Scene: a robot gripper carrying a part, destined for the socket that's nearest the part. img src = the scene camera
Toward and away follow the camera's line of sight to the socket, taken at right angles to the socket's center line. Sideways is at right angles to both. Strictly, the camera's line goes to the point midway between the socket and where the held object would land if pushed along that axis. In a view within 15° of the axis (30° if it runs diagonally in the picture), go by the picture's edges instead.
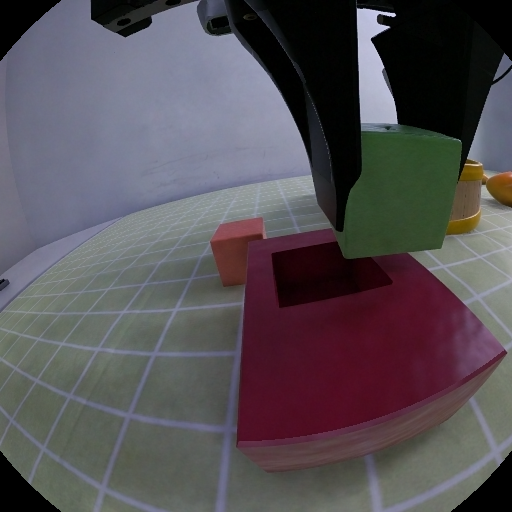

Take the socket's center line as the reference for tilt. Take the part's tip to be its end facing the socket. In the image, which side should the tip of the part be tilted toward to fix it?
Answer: Right
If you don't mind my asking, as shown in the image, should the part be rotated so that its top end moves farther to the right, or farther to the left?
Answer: Its top end should move 4° farther to the left.
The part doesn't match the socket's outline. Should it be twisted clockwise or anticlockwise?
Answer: anticlockwise
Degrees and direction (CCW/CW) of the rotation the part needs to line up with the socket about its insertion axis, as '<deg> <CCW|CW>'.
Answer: 6 CCW
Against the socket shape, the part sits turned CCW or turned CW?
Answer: CW
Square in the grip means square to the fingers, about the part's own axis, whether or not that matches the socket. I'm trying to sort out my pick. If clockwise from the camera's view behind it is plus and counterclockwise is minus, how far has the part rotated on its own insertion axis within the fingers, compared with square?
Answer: 7°
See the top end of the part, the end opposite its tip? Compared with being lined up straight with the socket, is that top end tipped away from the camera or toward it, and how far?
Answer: Toward the camera, 7 degrees.
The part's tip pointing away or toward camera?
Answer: away
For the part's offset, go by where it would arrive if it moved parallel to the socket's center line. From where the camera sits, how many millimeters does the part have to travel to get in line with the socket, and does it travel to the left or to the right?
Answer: 20 mm, to the left
